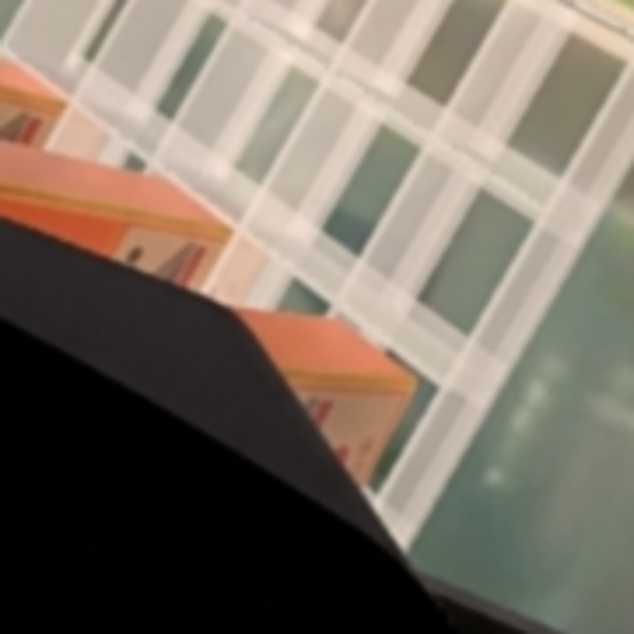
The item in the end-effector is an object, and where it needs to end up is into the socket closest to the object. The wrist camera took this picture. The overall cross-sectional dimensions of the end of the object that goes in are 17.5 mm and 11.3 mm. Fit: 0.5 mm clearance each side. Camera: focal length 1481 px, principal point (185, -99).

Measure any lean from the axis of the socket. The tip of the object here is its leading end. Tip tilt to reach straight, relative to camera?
5.9° away from the camera.
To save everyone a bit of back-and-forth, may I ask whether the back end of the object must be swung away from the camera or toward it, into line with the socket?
Toward
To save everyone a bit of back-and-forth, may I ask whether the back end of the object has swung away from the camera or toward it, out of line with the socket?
Away
